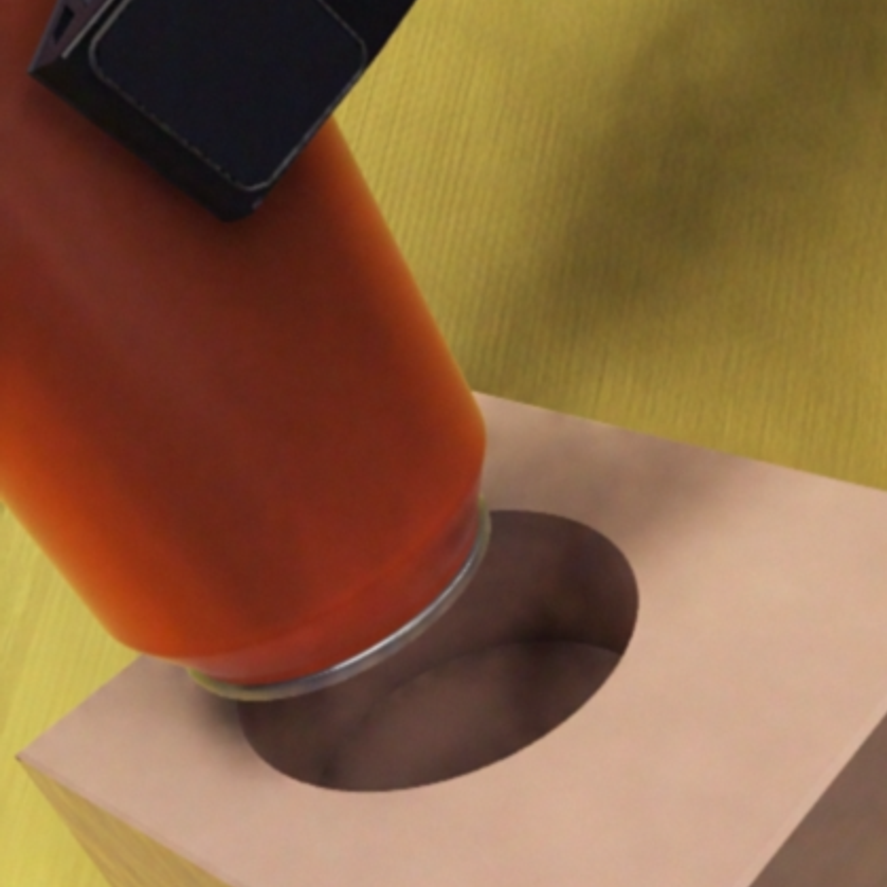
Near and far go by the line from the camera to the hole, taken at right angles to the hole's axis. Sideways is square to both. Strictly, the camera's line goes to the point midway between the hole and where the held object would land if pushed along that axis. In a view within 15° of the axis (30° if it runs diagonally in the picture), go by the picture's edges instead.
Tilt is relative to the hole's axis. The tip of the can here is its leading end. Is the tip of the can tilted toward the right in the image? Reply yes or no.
yes

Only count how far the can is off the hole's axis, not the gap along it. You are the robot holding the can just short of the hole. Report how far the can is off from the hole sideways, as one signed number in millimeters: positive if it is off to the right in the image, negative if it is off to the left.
-11.0 mm

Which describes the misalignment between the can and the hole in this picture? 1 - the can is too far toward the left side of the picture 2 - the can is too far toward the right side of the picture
1

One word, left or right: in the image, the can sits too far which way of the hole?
left
